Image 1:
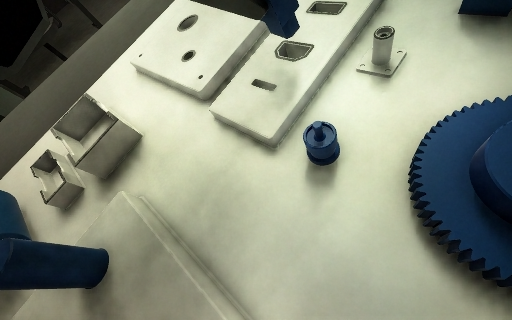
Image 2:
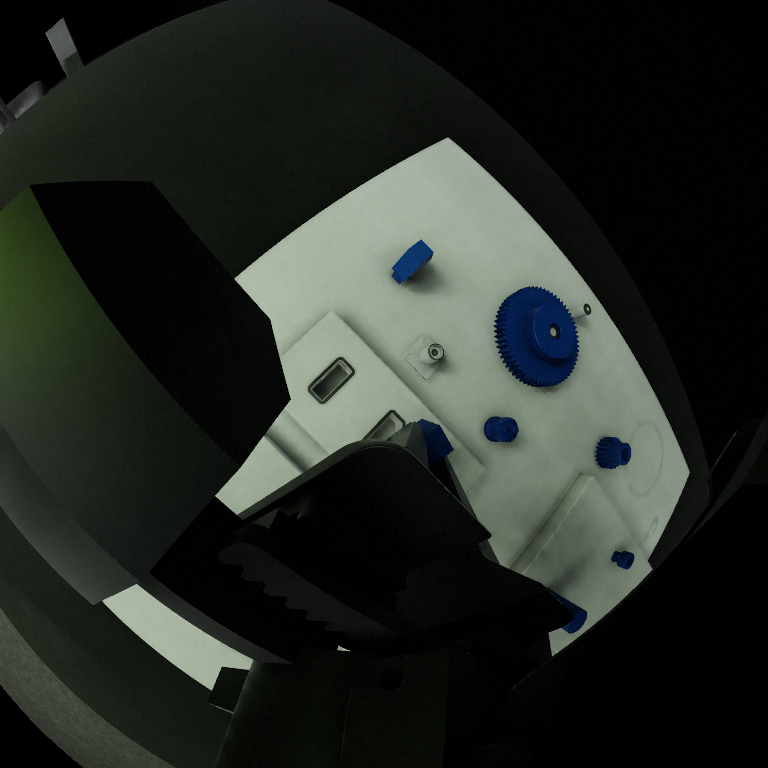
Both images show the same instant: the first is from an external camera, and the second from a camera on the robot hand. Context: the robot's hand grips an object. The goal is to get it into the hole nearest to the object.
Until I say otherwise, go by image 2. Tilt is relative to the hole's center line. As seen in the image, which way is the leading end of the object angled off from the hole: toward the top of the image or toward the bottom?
top

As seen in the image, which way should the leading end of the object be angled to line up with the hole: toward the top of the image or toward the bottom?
bottom

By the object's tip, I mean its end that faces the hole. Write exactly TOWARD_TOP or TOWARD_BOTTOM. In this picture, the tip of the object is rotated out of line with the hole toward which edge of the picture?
TOWARD_TOP

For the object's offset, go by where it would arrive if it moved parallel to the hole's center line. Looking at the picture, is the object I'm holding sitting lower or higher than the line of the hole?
lower

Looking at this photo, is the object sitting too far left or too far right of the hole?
It's sitting too far right.

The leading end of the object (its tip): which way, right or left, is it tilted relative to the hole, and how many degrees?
Left, 6°

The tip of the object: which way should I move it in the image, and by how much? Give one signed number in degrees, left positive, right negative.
-6°
